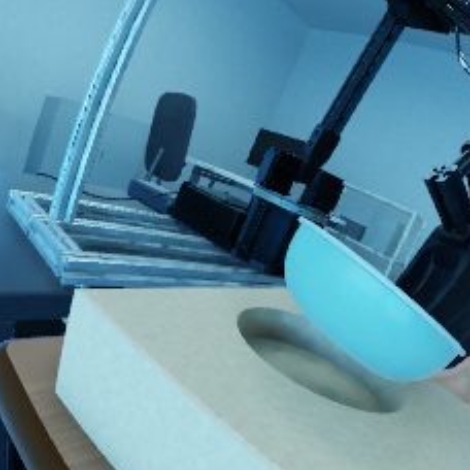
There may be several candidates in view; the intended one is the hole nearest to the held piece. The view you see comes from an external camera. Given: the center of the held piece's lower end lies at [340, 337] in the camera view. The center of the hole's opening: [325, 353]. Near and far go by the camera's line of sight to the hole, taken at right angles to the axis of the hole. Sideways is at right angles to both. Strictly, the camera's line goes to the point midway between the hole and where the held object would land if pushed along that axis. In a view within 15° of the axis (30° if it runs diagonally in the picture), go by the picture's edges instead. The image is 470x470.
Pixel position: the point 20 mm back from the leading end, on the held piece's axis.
[377, 292]
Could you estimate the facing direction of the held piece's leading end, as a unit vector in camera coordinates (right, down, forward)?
[-0.59, 0.76, 0.26]
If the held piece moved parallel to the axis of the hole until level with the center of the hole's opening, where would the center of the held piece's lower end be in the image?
[329, 358]
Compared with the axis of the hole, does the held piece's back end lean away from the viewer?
Yes
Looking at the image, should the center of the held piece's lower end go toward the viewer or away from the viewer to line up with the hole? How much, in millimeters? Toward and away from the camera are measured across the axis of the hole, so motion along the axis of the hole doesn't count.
Unclear from this view: somewhere between 5 mm toward and 5 mm away. A closer look or another angle would help.
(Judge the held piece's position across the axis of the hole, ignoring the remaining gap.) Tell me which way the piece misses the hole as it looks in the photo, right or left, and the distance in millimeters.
Right, 2 millimeters
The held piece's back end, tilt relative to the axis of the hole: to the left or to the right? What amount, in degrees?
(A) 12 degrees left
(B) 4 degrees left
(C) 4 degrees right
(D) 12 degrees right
D
